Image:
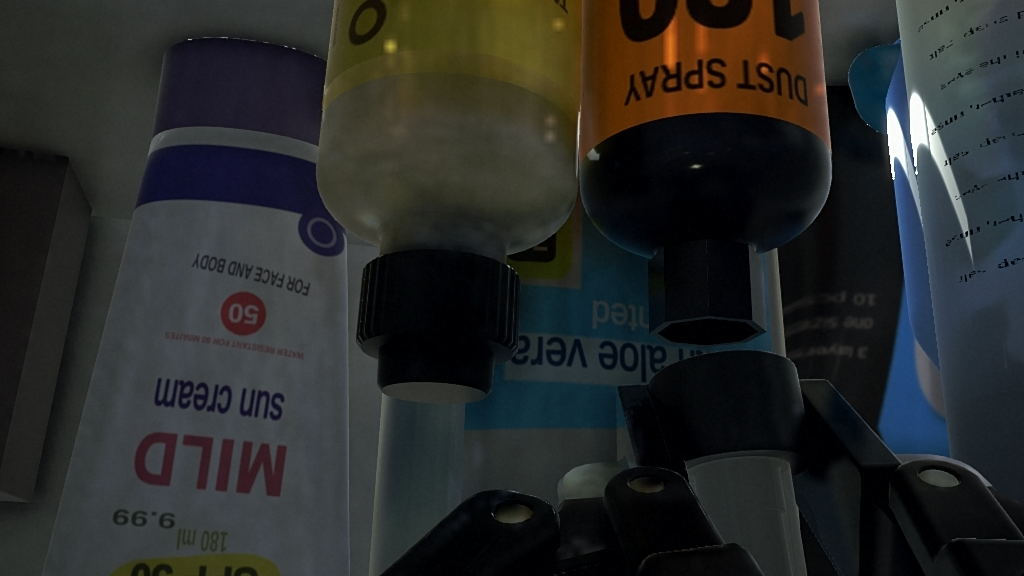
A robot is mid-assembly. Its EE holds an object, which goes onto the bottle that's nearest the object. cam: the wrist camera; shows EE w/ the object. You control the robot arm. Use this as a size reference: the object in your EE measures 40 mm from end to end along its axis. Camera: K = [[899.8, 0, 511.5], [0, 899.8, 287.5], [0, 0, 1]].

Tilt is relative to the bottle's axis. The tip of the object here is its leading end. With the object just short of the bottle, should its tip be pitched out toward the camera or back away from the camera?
Out toward the camera
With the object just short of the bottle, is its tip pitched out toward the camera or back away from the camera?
Back away from the camera
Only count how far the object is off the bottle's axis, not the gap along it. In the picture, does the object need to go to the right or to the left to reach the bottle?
It needs to go to the left.
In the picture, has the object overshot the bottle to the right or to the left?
It has overshot to the right.
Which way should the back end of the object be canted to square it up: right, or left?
It should be canted left.
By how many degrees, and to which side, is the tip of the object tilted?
6° to the left
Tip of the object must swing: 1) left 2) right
2
